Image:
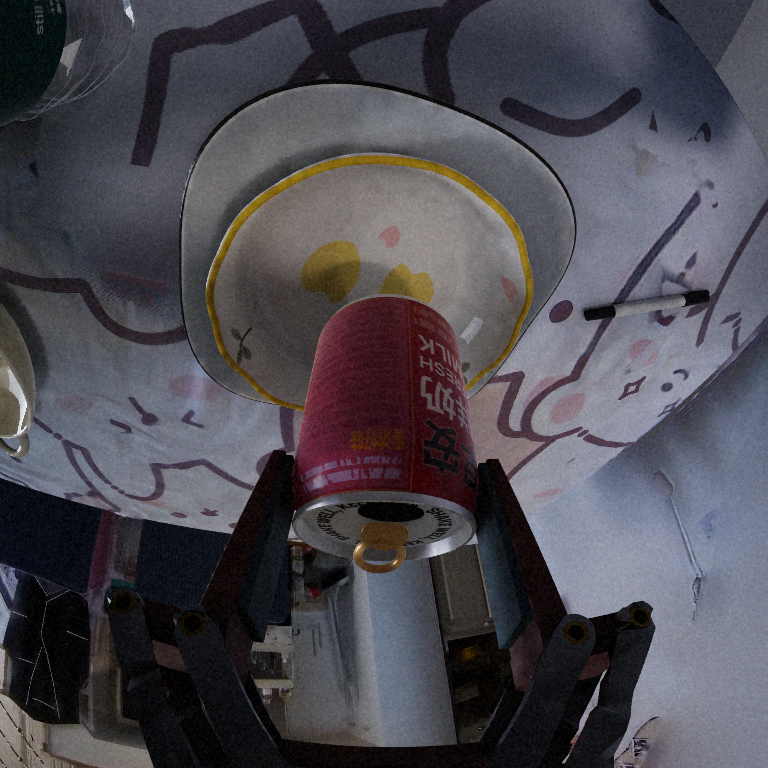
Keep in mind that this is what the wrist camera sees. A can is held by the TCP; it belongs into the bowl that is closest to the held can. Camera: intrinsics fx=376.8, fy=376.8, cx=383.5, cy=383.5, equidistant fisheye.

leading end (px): x=387, y=349
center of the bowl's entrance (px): x=374, y=321
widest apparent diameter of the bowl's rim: 311 px
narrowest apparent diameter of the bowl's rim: 250 px
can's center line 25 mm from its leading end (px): x=387, y=389
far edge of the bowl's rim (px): x=389, y=414
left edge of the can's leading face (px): x=323, y=354
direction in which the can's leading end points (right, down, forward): [0.02, -0.73, 0.68]
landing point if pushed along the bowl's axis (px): x=386, y=342

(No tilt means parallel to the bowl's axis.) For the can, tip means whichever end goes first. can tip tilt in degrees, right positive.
7

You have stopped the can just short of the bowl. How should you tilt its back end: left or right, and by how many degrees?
Right, 7°

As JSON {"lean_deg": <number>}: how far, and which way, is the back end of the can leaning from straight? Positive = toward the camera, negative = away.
{"lean_deg": 2}

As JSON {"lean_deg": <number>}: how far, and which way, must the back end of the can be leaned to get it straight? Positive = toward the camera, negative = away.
{"lean_deg": -2}

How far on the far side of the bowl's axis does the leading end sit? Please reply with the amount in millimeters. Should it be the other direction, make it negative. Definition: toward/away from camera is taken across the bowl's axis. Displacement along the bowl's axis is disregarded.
14.3

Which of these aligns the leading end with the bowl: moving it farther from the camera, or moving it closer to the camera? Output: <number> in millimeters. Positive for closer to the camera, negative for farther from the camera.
14.3
